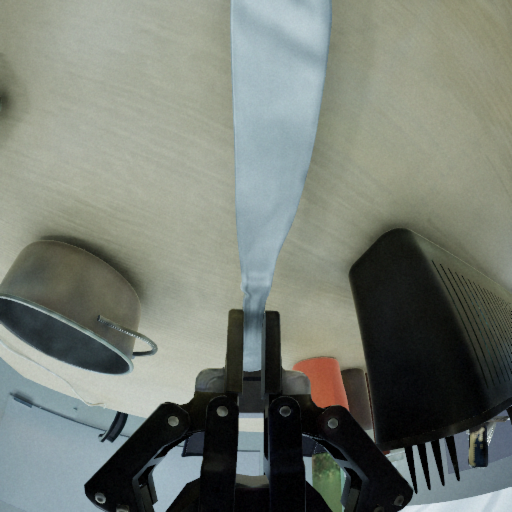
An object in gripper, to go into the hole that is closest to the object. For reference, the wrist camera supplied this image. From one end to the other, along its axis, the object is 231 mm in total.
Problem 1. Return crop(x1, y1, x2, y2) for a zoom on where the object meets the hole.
crop(200, 310, 300, 410)
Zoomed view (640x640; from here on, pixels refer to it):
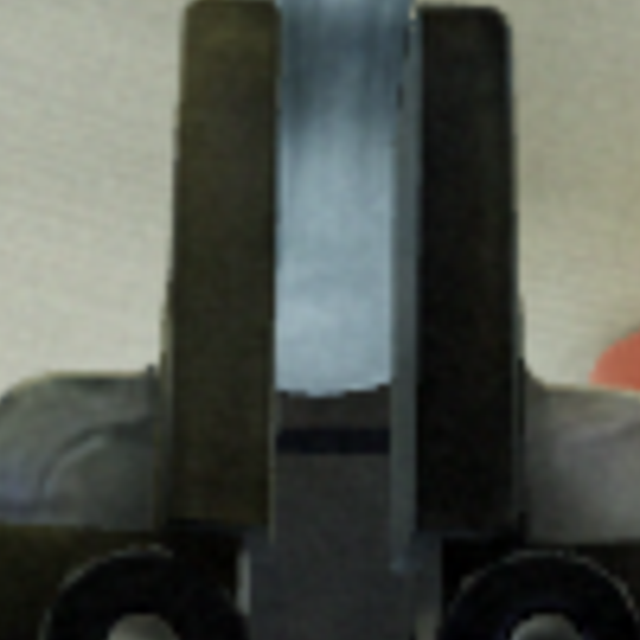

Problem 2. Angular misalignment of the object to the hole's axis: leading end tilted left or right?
Right

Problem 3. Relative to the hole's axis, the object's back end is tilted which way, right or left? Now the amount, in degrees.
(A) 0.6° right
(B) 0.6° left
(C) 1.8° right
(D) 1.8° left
D

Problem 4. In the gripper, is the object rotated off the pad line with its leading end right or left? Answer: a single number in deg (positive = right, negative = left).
+0.9

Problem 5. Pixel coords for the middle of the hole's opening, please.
[346, 440]

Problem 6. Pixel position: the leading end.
[316, 384]

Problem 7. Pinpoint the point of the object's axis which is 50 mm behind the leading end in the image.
[330, 221]

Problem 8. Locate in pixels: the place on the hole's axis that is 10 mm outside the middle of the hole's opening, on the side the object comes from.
[353, 419]

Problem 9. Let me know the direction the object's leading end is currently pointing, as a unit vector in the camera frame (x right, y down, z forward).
[-0.05, 0.67, 0.74]

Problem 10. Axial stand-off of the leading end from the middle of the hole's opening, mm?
Hard to tell at this size: about 15 to 37 mm. A closer look would help.

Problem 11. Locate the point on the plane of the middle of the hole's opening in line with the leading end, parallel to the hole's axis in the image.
[306, 434]
